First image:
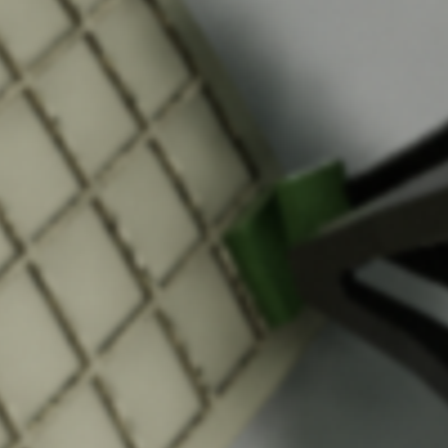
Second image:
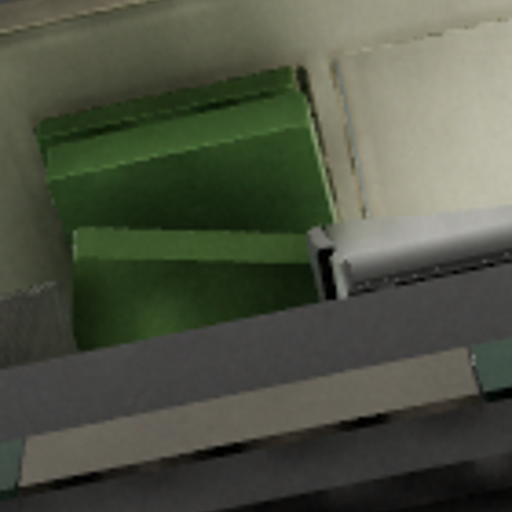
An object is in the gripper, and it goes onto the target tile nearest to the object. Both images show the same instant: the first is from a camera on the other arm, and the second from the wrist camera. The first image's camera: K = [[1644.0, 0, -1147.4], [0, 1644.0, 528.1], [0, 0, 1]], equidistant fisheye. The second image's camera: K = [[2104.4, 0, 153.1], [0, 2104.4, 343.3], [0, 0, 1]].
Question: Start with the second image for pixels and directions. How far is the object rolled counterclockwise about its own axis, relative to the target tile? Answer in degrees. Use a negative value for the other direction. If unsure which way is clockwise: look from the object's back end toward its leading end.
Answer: -17
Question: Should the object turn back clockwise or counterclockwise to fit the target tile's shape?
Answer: counterclockwise
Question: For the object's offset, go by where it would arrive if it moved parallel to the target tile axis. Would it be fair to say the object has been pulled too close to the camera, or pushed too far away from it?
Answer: pushed
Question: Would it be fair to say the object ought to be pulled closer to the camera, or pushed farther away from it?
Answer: pulled
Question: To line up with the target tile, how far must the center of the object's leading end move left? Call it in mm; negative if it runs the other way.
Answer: -0.6
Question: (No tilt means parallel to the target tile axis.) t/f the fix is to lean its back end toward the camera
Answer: false
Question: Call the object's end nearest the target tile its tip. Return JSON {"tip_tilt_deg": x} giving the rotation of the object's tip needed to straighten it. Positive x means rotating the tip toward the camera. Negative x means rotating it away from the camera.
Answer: {"tip_tilt_deg": 9}
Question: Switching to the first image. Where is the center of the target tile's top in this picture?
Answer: (289, 249)
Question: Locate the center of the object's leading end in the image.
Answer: (313, 225)
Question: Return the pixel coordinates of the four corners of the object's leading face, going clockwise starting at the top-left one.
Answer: (273, 182), (326, 161), (350, 267), (299, 292)
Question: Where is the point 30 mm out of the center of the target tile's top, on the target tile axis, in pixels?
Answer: (378, 217)
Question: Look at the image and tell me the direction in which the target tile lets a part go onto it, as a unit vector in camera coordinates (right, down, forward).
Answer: [0.00, 0.11, 0.99]
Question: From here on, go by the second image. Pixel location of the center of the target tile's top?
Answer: (207, 253)
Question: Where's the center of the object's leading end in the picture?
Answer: (206, 346)
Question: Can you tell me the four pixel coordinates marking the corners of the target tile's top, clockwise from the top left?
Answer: (43, 179), (310, 121), (361, 322), (114, 372)
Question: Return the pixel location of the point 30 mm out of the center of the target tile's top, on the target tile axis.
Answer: (220, 477)
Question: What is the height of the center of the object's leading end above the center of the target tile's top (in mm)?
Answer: 9.7 mm
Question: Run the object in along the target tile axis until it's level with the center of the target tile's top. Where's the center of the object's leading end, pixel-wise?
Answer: (202, 278)
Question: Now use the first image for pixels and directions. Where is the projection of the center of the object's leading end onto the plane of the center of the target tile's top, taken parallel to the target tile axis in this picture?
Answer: (285, 235)
